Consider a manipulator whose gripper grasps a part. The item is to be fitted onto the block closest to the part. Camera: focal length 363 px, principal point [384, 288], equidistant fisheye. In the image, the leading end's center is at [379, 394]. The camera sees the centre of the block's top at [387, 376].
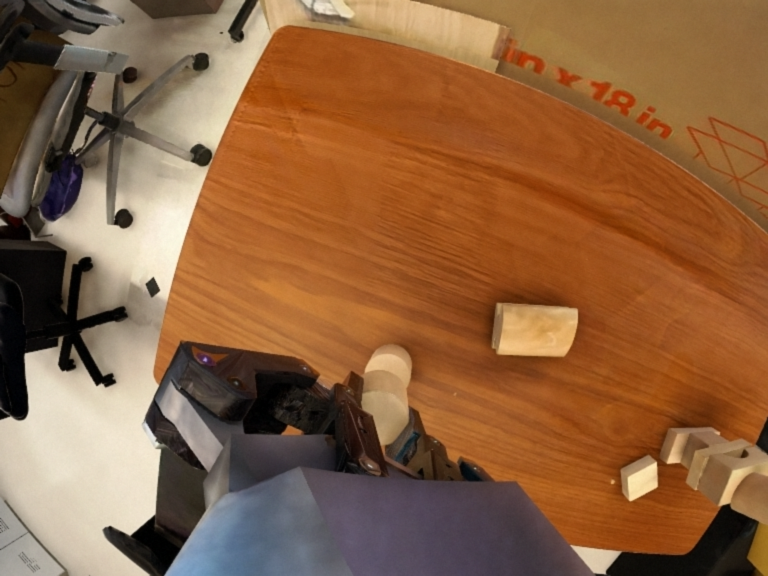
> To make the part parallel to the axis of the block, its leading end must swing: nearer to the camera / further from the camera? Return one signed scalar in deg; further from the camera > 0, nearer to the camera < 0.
+1
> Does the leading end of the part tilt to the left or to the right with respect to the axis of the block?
Left
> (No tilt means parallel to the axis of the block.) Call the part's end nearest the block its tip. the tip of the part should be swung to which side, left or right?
right
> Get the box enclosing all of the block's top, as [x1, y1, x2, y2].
[364, 353, 410, 397]
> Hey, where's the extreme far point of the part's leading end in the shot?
[370, 417]
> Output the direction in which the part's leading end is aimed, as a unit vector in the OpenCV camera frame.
[0.03, -0.09, 1.00]
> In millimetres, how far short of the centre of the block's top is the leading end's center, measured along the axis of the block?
35.6 mm
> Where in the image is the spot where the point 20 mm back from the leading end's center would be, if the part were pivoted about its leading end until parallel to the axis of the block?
[374, 408]
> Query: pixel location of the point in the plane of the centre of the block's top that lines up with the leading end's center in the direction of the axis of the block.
[386, 376]
